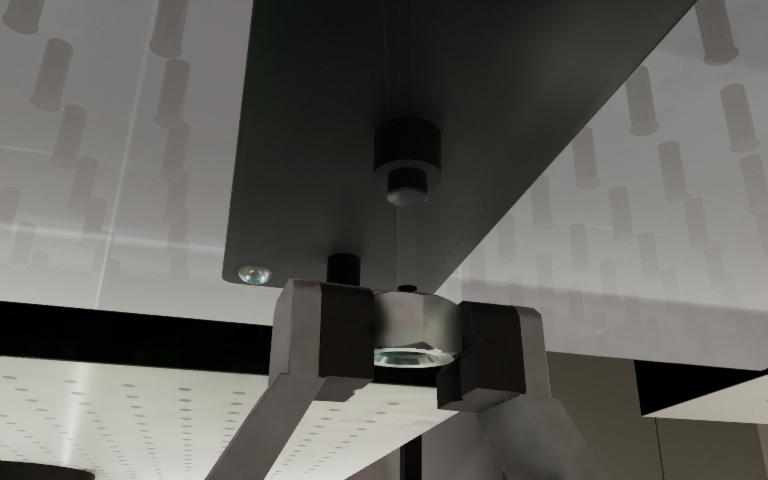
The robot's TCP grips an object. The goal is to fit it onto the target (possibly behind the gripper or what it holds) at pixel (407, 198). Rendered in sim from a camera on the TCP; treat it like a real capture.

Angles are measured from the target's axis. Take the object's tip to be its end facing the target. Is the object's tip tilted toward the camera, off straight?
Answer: Yes.
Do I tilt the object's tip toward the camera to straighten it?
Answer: No.
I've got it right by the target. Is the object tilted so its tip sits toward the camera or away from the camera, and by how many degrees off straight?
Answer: Tip toward the camera, 4°
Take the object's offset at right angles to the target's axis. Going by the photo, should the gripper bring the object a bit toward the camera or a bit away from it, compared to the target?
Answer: A bit away from the camera, 0.9 mm.
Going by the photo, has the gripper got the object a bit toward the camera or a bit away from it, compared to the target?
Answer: A bit toward the camera, 0.9 mm.
